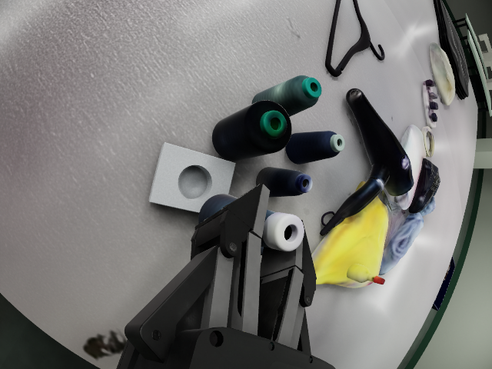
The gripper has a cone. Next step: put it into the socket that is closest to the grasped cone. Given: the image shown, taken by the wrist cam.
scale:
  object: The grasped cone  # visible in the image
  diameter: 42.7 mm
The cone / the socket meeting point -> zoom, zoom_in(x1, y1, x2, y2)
zoom_in(120, 110, 330, 320)
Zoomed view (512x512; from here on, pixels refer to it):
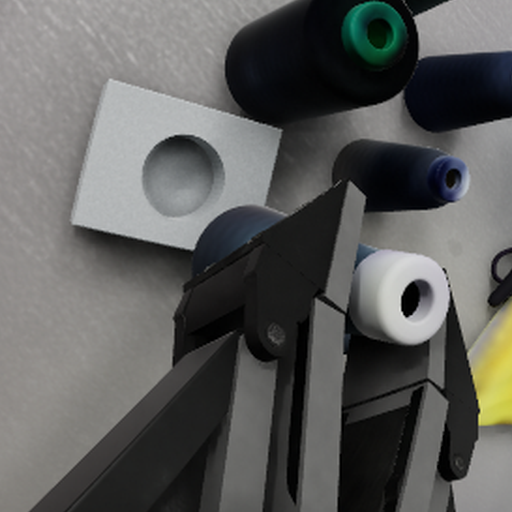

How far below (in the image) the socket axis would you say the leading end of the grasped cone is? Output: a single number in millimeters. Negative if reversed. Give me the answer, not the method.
28

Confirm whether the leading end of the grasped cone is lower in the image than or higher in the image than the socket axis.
lower

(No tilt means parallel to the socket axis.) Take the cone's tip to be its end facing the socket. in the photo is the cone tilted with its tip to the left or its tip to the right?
left

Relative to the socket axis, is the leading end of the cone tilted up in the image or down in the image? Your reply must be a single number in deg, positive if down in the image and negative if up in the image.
4

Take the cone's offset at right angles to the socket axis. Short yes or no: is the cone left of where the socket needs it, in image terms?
Yes

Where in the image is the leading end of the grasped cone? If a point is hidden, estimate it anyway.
(248, 266)

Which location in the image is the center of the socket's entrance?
(183, 177)

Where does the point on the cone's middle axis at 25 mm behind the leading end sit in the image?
(280, 273)

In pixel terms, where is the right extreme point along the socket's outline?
(224, 177)

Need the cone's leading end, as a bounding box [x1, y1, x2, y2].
[189, 205, 302, 326]

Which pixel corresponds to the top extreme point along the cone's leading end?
(246, 205)

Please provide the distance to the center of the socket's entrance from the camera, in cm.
29.9 cm

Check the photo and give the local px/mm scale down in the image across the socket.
2.0

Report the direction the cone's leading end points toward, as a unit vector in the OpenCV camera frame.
[-0.48, 0.04, 0.87]

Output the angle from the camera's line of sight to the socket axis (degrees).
14

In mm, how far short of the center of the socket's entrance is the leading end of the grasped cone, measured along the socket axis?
Unclear when looking along the axis: probably 88 to 119 mm. A look from the side would help.

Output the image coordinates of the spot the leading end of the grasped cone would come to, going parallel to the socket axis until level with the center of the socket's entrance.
(178, 233)

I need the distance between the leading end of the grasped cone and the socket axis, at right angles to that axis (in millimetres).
28
